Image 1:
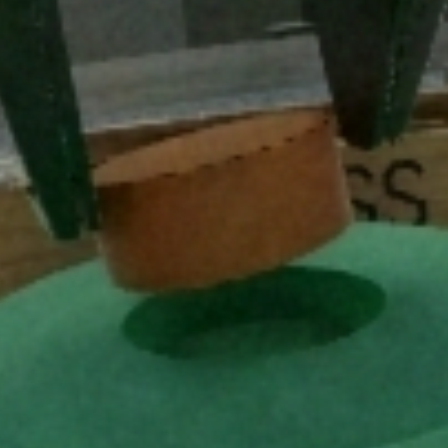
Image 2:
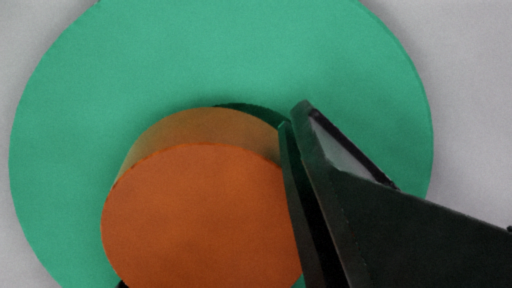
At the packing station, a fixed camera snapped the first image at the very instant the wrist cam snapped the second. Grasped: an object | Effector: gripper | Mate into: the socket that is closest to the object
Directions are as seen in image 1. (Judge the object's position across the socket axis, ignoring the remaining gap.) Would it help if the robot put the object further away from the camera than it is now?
No
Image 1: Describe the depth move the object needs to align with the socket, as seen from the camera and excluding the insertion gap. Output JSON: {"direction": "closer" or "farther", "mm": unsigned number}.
{"direction": "closer", "mm": 5}
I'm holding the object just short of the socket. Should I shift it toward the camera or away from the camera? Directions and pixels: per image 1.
I should shift it toward the camera.
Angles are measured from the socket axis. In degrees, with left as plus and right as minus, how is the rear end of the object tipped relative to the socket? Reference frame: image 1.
+8°
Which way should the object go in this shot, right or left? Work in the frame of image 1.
It should go right.
